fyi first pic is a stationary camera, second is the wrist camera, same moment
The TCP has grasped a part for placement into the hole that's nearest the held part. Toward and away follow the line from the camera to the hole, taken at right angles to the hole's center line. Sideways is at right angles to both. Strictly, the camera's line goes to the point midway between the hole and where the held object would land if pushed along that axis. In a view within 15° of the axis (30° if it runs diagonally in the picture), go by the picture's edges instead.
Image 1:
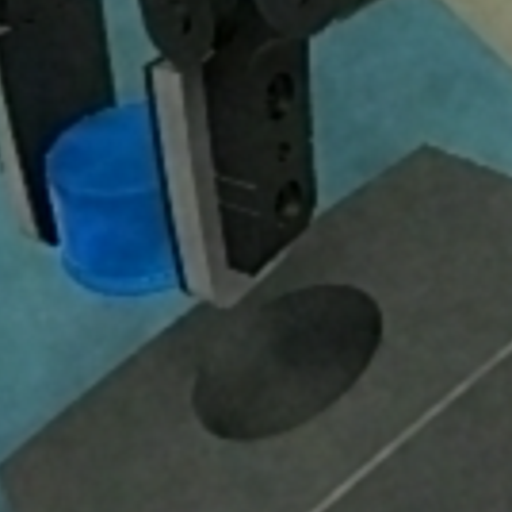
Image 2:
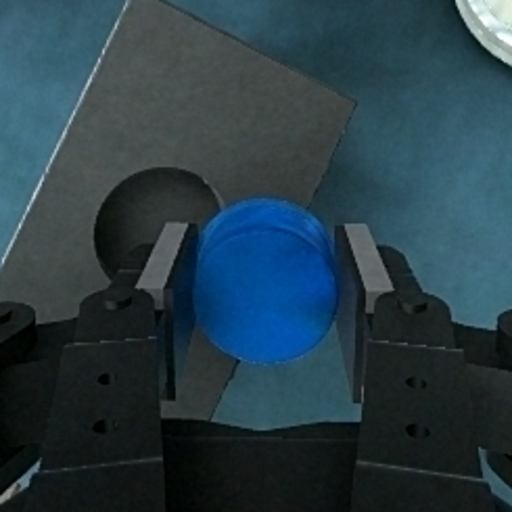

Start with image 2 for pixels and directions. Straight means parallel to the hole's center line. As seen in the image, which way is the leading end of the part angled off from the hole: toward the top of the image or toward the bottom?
top
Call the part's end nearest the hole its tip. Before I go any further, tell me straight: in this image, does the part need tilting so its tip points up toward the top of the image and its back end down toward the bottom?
No
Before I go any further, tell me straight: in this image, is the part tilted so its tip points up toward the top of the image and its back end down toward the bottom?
Yes
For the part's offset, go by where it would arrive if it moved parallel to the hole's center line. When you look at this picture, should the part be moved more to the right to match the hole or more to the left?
left
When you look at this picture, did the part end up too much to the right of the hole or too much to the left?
right
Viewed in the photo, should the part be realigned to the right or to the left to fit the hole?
Left
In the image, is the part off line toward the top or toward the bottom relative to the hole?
Toward the bottom
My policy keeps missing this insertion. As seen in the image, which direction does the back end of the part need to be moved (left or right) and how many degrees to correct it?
Right, 16 degrees
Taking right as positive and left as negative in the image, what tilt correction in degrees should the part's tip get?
-16°
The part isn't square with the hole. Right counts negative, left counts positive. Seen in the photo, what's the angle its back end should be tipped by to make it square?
-16°
